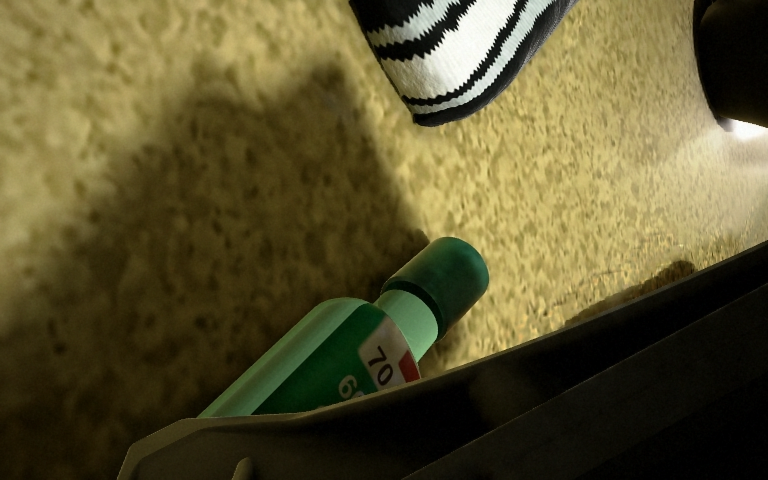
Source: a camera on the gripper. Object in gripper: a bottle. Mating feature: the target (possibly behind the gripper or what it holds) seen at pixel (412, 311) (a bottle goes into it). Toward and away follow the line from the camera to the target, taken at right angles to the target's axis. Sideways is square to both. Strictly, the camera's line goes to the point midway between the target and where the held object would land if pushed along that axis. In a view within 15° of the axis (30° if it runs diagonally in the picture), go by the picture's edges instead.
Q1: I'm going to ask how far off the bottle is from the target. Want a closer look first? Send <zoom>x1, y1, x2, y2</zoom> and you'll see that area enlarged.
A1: <zoom>280, 200, 490, 410</zoom>
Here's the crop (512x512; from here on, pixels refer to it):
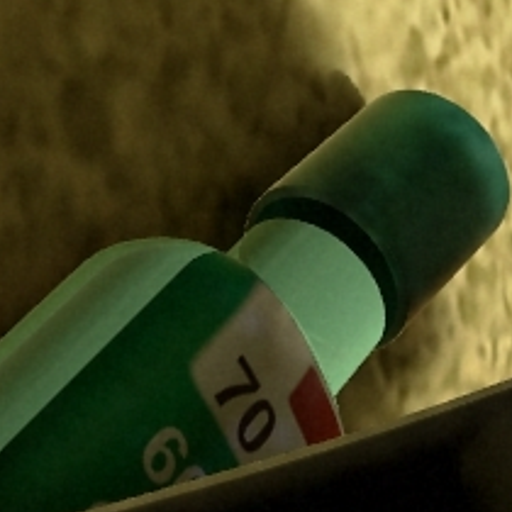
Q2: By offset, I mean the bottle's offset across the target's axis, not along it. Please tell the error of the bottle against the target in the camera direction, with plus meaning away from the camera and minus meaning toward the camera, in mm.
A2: -1.9 mm
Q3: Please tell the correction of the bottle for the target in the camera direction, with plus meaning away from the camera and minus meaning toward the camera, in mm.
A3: +1.9 mm
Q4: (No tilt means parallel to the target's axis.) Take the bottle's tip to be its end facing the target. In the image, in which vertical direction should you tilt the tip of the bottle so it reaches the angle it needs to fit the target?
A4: Down
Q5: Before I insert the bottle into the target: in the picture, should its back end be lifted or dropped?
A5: Lifted
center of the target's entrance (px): [322, 272]
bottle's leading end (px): [309, 290]
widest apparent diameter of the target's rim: 176 px
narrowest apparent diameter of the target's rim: 112 px
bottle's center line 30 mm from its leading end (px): [156, 461]
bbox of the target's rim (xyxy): [251, 197, 397, 344]
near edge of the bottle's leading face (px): [351, 250]
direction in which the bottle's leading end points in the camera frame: [0.53, -0.49, 0.69]
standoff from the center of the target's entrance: 4.8 mm
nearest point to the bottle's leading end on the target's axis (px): [298, 294]
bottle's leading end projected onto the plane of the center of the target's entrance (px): [333, 267]
